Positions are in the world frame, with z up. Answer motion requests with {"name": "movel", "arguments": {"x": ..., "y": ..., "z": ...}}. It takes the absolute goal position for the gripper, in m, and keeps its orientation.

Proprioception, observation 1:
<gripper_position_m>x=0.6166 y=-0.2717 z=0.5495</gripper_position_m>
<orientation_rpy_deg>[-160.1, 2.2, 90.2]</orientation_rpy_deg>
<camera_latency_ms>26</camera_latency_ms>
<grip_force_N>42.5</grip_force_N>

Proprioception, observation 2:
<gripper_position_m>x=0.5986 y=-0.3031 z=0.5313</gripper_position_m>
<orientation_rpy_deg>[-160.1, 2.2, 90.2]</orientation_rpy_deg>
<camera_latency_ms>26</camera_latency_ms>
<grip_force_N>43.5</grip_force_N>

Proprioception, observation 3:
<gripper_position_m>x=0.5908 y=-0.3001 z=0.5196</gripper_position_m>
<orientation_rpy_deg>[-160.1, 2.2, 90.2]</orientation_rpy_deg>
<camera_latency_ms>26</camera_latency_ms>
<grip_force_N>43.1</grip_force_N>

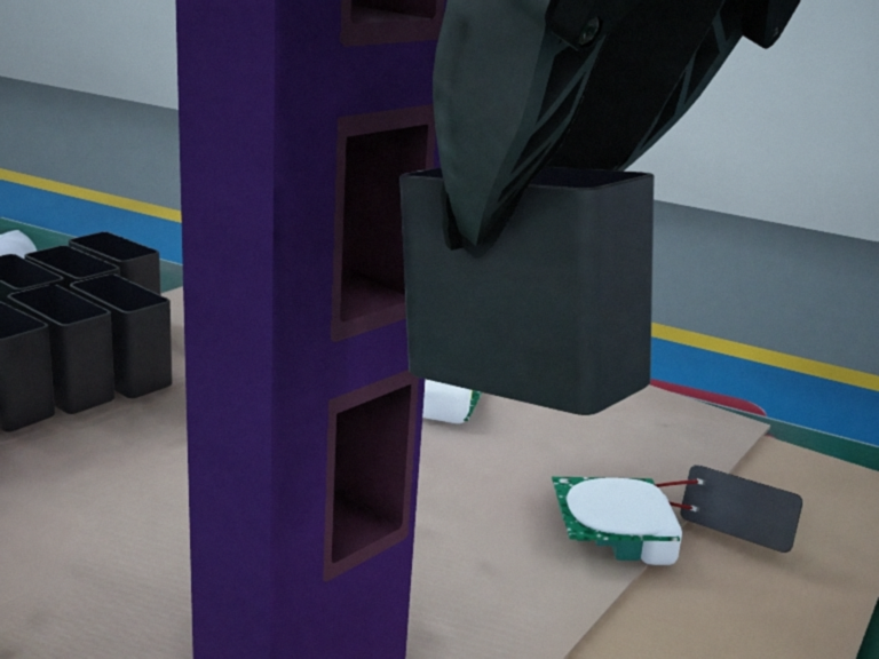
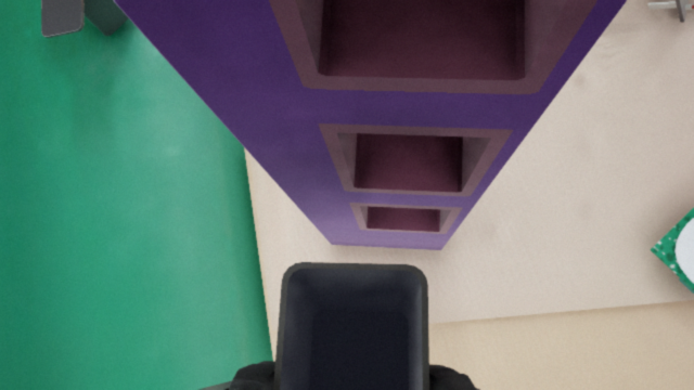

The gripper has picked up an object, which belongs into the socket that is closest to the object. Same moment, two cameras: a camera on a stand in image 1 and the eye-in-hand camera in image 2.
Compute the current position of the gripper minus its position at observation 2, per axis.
x=-0.0078 y=0.0030 z=-0.0117
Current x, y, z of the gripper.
x=0.5908 y=-0.3001 z=0.5196
